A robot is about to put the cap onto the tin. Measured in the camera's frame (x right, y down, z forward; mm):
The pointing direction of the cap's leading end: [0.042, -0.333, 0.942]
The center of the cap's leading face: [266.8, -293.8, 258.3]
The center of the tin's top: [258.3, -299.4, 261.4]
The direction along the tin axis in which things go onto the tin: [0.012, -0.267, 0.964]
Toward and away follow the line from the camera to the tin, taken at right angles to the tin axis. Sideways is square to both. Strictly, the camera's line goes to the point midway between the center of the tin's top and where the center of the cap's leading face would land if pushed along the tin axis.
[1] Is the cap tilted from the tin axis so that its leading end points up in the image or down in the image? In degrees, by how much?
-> Up, 2 deg
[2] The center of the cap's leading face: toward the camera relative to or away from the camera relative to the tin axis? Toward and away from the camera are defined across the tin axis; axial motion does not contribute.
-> Away
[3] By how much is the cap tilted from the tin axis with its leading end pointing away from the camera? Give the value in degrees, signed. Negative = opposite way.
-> 4
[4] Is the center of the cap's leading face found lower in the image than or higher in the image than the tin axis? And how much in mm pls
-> Lower, 9.0 mm
